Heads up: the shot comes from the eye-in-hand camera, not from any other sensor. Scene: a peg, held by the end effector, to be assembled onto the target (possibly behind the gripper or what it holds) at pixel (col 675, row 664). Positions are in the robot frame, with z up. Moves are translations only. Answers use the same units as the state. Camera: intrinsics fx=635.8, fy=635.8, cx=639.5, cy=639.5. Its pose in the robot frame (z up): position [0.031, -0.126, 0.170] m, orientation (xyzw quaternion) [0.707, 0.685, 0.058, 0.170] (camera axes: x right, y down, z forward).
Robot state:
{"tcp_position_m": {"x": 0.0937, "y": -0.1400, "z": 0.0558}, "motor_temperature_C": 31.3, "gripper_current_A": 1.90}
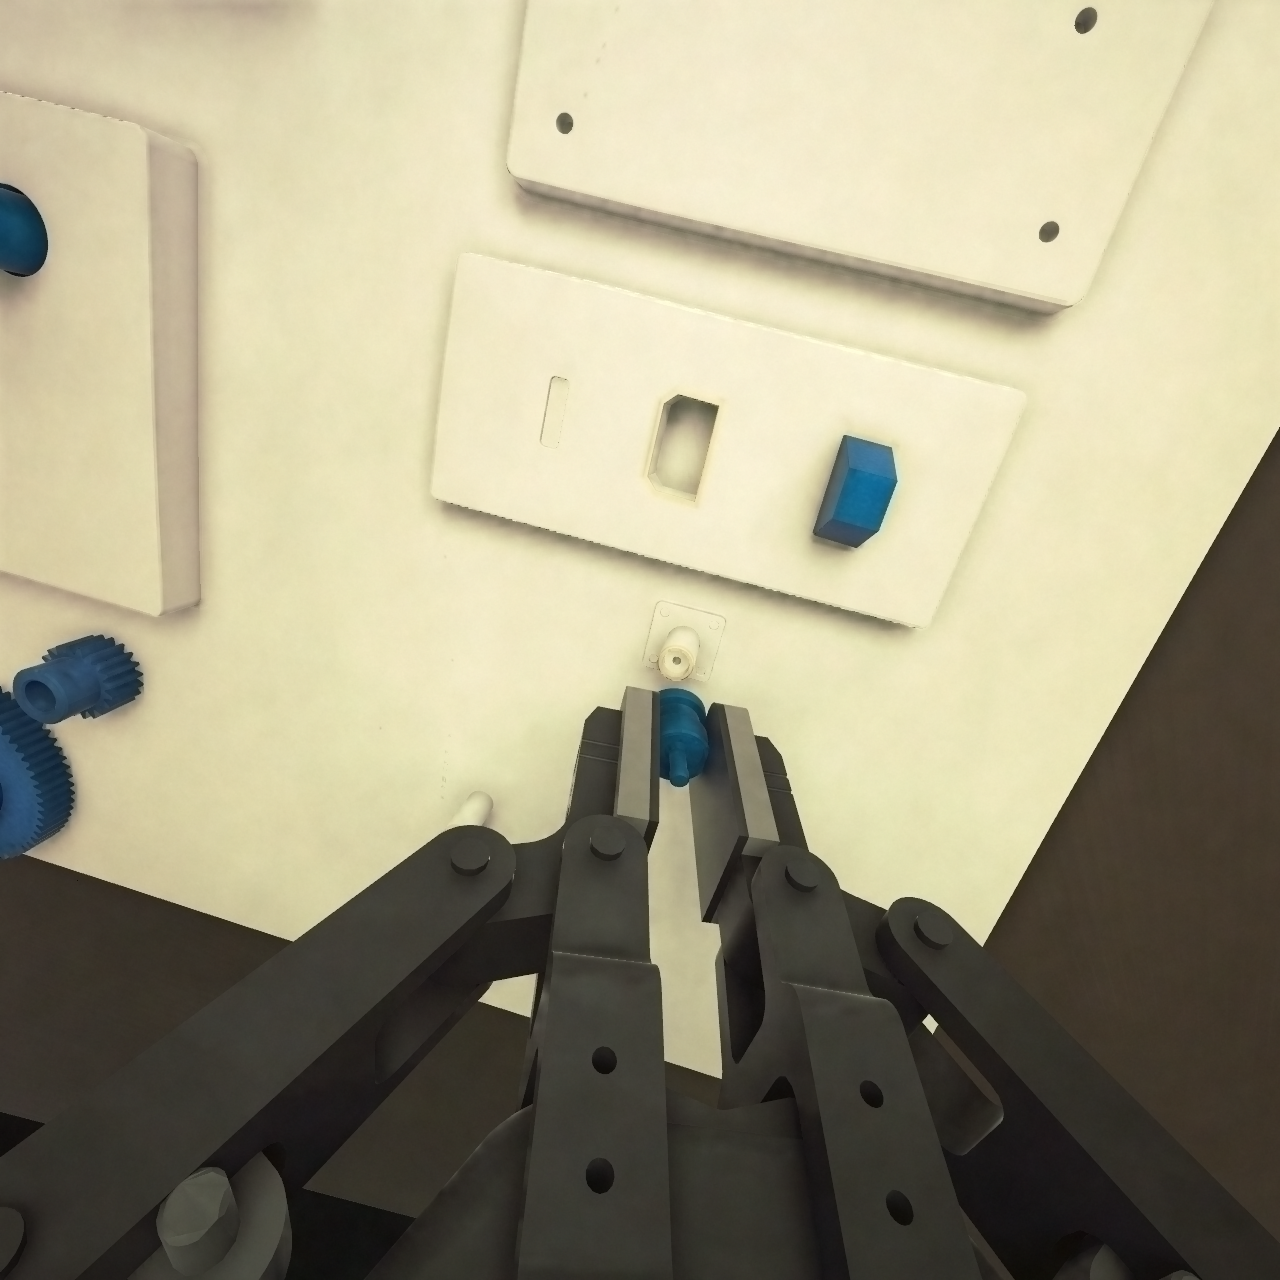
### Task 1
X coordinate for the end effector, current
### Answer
0.0937 m
